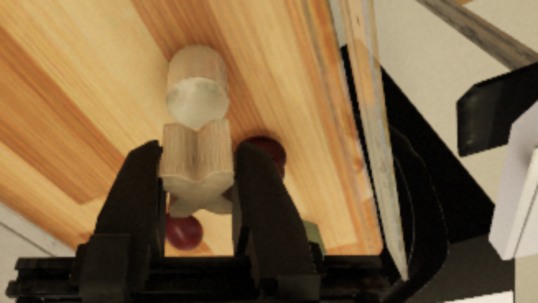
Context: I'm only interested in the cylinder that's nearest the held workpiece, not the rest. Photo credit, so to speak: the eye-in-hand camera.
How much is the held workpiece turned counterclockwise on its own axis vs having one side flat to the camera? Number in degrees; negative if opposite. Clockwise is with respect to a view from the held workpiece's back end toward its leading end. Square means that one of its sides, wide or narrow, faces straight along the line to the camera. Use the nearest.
6
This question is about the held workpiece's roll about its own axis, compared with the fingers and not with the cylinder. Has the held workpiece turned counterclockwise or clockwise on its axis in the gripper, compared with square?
counterclockwise
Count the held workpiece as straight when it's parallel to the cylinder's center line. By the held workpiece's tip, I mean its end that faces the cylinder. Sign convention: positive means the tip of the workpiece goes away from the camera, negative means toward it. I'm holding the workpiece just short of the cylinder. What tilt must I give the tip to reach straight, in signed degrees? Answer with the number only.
4
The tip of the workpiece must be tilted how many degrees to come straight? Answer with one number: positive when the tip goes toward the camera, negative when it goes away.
-4°
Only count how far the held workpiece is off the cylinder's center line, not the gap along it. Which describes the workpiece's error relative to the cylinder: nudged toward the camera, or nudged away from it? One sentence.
It's nudged toward the camera.
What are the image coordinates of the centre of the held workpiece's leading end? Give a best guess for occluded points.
[198, 144]
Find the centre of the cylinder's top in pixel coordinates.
[197, 104]
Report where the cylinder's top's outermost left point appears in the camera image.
[165, 105]
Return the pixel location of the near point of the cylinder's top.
[197, 75]
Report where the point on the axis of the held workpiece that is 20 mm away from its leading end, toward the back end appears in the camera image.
[199, 186]
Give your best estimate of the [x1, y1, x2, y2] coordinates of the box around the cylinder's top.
[165, 76, 229, 129]
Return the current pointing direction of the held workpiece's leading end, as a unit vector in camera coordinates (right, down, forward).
[-0.01, -0.75, 0.66]
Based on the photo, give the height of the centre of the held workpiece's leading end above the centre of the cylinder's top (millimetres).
28.9 mm
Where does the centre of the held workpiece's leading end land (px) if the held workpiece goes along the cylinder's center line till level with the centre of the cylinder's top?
[198, 101]
